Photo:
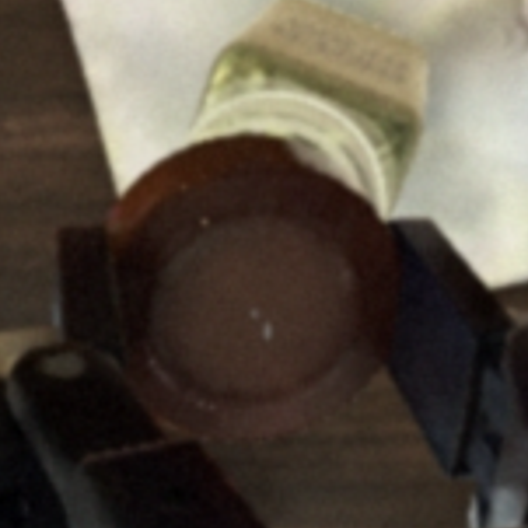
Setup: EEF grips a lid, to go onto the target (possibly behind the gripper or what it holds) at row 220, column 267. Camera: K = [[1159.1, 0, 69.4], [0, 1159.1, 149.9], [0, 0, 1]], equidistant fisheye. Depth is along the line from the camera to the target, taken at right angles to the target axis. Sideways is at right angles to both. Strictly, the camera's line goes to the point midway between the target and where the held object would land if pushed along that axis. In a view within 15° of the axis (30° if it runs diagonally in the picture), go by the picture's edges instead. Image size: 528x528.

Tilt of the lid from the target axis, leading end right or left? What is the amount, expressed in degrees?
left, 19 degrees
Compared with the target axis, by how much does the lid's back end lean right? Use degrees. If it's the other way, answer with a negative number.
19
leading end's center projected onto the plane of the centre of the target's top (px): (268, 221)
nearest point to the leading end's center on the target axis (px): (240, 274)
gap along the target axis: 26 mm
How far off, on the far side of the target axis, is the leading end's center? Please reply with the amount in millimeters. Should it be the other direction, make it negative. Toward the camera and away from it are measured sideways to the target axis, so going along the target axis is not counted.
0
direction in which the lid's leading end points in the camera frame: [-0.02, -0.33, 0.94]
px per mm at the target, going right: 5.9
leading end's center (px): (241, 275)
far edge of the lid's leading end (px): (183, 397)
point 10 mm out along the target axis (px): (257, 239)
